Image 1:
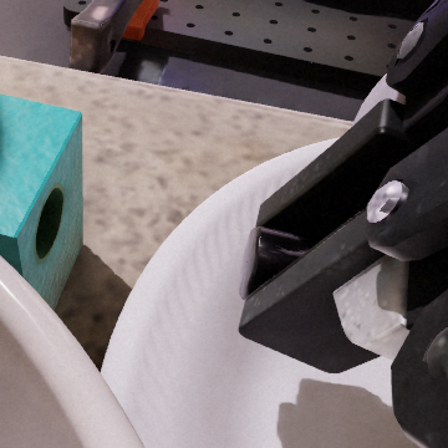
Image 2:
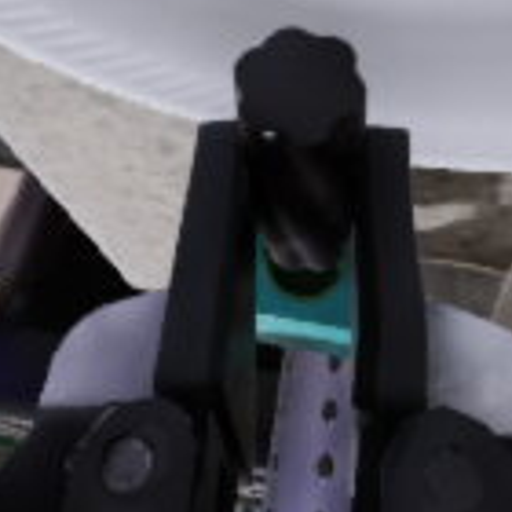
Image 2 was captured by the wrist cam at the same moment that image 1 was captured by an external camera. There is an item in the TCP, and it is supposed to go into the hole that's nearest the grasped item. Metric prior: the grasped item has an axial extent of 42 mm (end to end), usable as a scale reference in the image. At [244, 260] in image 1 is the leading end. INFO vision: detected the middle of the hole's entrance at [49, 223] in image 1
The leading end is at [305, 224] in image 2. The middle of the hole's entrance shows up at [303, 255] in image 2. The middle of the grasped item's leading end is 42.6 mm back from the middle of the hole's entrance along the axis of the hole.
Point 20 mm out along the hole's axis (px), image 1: [135, 245]
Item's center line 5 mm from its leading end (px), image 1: [269, 267]
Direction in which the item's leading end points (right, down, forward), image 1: [-0.96, -0.27, 0.12]
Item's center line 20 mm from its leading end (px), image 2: [299, 166]
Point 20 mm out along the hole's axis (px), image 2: [297, 220]
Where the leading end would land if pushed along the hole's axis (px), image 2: [316, 301]
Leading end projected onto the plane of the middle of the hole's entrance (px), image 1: [40, 209]
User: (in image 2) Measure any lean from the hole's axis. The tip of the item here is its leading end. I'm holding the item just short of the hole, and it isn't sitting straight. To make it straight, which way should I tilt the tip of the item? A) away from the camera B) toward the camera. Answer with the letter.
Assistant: A
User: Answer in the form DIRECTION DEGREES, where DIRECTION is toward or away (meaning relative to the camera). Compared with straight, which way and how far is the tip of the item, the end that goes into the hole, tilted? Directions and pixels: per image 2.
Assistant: toward 2
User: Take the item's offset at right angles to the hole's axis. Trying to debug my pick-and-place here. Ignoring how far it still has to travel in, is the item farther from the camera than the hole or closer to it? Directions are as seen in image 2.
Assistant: Closer
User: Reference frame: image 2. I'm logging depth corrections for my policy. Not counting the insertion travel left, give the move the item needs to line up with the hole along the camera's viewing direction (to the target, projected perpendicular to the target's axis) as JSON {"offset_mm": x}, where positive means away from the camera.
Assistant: {"offset_mm": 9.6}
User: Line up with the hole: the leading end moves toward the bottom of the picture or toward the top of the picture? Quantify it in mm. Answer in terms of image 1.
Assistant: 2.4 mm down
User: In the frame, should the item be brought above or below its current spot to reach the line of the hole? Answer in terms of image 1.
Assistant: Below
